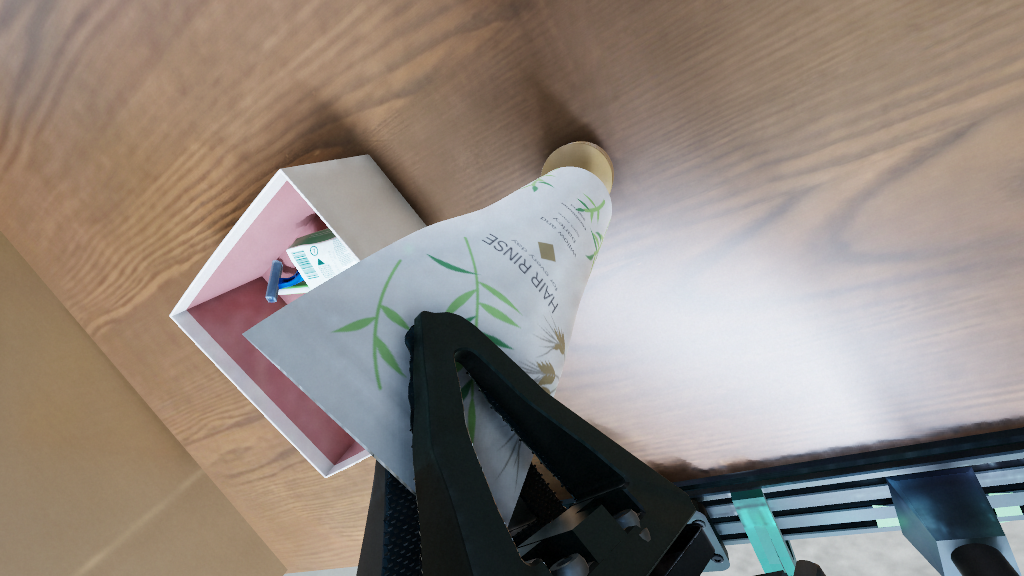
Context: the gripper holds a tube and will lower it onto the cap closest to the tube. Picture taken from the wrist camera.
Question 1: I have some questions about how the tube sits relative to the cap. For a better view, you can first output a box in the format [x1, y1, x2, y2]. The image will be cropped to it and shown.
[460, 100, 750, 390]
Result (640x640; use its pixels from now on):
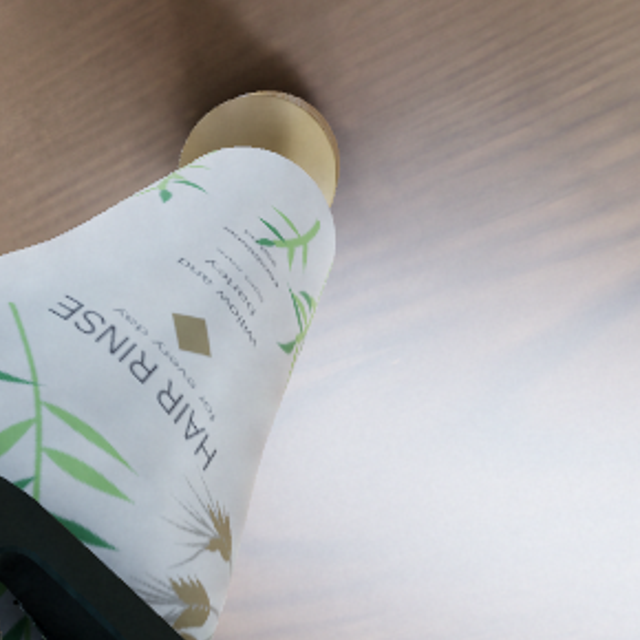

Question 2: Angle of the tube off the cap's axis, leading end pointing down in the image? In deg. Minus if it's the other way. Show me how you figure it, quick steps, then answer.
Leading end at (244, 238)
50 mm back along its center line: (192, 304)
If it were straight, that would be at (208, 287)
The difference has a component of 18.4 px down in the image
At about 4.4 px/mm, that's 18.4 / 4.4 = 4.2 mm
Its rear end leans asin(4.2 / 50) = 5° that way, so its leading end points up in the image
=> -5

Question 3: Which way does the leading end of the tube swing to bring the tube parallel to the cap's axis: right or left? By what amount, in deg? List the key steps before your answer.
Leading end at (244, 238)
50 mm back along its center line: (192, 304)
If it were straight, that would be at (208, 287)
The difference has a component of 15.6 px left
At about 4.48 px/mm, that's 15.6 / 4.48 = 3.5 mm
Its rear end leans asin(3.5 / 50) = 4° that way, so its leading end points right
=> 4 degrees left

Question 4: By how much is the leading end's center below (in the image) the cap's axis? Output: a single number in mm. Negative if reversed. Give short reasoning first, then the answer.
Leading end at (244, 238), cap at (254, 179)
Gap along the axis ≈ 33.5 mm
Pushed straight on, it lands at (261, 215)
Its miss has a component of 35.2 px down in the image
Scale that way ≈ 3.4 px/mm
Offset = 35.2 / 3.4 = 10.4 mm
=> 10.4
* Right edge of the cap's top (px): (337, 183)
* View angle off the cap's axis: 12 degrees
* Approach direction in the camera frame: [0.28, -0.38, 0.88]
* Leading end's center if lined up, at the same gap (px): (236, 199)
